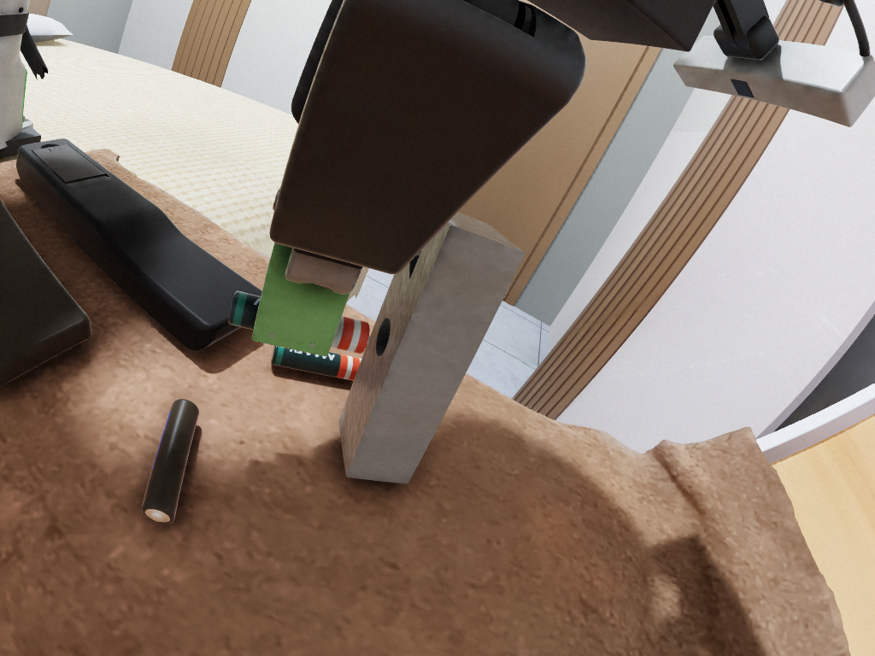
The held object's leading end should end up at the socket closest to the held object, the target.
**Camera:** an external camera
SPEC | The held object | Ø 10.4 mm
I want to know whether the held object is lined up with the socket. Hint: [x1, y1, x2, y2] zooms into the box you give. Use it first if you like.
[330, 280, 430, 380]
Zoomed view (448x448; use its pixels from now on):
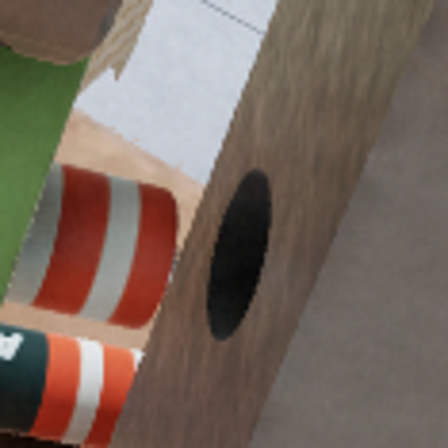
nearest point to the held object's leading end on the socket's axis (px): (180, 240)
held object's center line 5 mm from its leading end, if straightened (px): (105, 248)
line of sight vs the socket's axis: 73°
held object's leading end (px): (171, 263)
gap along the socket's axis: 4.4 mm
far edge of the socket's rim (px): (213, 249)

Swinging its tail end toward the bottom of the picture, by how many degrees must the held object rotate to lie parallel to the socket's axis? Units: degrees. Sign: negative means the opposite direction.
0
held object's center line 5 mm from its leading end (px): (104, 248)
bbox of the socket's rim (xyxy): [207, 169, 271, 341]
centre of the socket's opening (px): (238, 254)

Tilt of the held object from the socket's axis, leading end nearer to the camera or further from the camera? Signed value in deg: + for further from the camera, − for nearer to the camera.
0

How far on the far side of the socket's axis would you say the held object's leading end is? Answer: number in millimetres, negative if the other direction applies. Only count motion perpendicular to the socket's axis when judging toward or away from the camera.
0.9
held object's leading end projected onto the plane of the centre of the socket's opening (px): (229, 276)

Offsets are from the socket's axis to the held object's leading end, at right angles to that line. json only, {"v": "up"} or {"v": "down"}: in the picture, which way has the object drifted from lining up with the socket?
{"v": "down"}

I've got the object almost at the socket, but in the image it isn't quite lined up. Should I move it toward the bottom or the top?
top
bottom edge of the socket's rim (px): (218, 340)
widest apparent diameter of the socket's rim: 177 px
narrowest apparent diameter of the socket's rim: 52 px
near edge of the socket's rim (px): (264, 260)
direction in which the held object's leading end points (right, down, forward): [0.89, 0.22, 0.40]
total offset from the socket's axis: 2.0 mm
